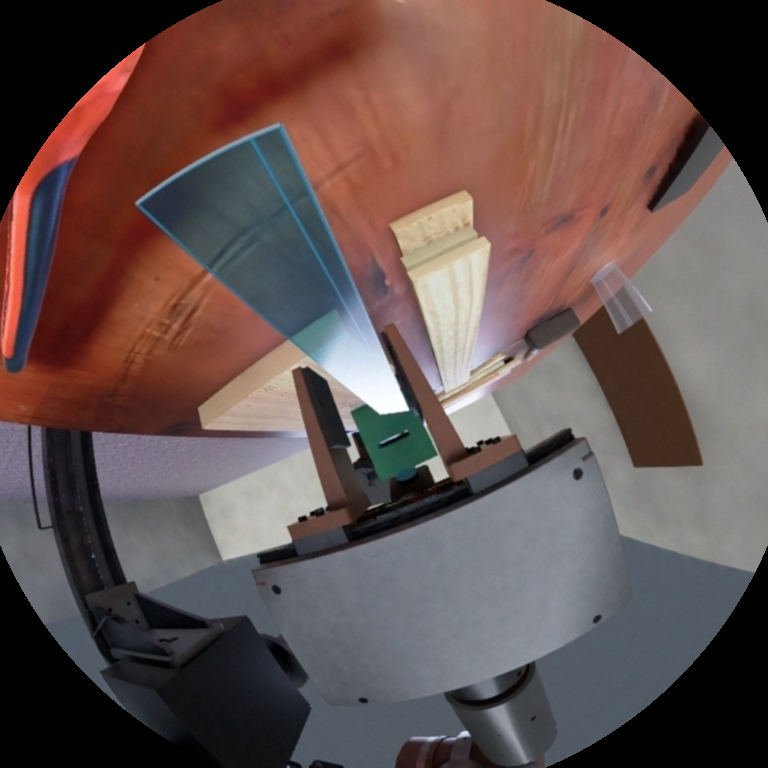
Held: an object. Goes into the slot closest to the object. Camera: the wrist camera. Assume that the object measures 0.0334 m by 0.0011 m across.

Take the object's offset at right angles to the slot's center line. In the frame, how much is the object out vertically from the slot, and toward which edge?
32 mm, toward the top edge
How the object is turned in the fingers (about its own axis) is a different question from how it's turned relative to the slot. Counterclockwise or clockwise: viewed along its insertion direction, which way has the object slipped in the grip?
It has slipped clockwise in the grip.
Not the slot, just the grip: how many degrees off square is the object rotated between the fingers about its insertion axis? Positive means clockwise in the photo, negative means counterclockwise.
16.0°
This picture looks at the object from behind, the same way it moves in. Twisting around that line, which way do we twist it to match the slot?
Counterclockwise.
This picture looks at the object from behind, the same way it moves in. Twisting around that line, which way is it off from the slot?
Clockwise.
